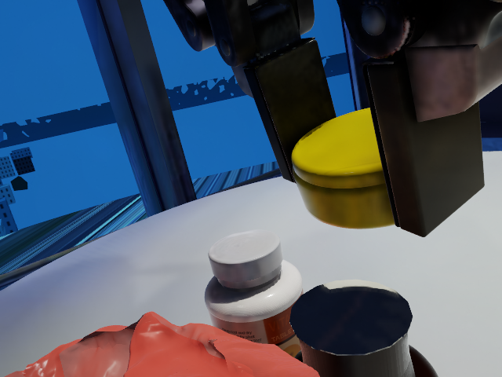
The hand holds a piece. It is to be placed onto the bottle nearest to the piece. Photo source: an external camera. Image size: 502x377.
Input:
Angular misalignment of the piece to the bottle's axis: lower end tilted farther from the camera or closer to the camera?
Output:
farther
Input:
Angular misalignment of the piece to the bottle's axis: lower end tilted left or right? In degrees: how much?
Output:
right, 5.0°
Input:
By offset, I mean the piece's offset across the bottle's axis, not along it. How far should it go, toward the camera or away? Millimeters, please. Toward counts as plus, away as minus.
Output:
+3.1 mm
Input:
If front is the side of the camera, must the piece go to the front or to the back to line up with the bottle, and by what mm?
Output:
To the front, 3.1 mm.
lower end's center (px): (373, 184)
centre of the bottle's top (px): (348, 311)
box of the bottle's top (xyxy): [289, 279, 411, 354]
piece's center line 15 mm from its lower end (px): (363, 134)
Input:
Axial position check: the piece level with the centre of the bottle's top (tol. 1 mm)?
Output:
no
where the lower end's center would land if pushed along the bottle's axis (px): (387, 303)
